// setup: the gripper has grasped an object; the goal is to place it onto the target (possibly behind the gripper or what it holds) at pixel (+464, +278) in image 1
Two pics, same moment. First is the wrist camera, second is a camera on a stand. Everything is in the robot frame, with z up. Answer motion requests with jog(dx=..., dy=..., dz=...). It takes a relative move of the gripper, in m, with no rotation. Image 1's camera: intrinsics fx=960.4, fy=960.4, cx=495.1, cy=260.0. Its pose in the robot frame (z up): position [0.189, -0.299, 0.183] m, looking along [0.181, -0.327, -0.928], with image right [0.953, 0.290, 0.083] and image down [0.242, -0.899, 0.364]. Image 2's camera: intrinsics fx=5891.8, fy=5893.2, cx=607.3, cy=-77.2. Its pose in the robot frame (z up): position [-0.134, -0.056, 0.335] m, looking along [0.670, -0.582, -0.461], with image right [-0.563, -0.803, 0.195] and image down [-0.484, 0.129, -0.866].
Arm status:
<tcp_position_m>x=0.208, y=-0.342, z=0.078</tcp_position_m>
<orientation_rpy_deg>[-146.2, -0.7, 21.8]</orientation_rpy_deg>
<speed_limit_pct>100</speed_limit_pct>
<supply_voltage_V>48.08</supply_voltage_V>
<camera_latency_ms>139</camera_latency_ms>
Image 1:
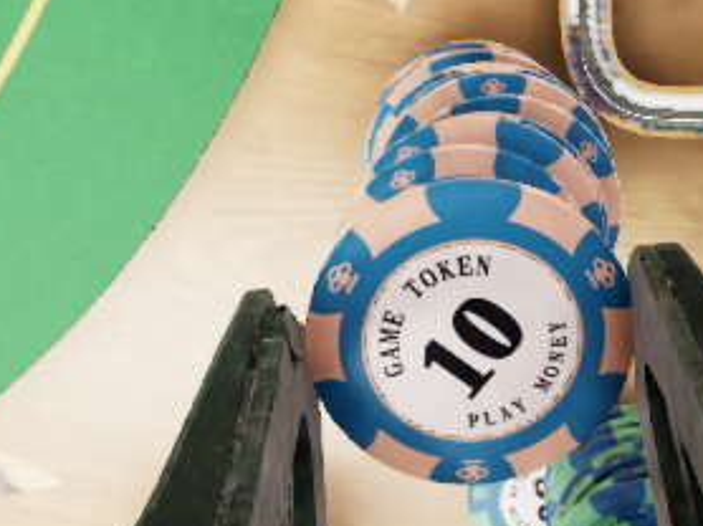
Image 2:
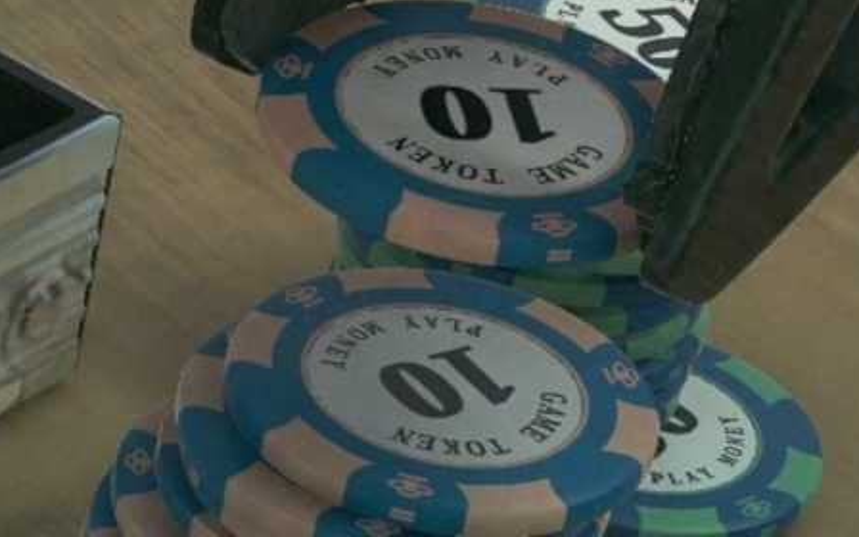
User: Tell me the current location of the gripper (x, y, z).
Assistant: x=0.208, y=-0.342, z=0.078
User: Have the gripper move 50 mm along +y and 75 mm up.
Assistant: jog(dx=0.000, dy=0.050, dz=0.075)
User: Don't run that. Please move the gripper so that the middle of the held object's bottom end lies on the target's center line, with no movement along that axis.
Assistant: jog(dx=0.002, dy=-0.004, dz=0.000)
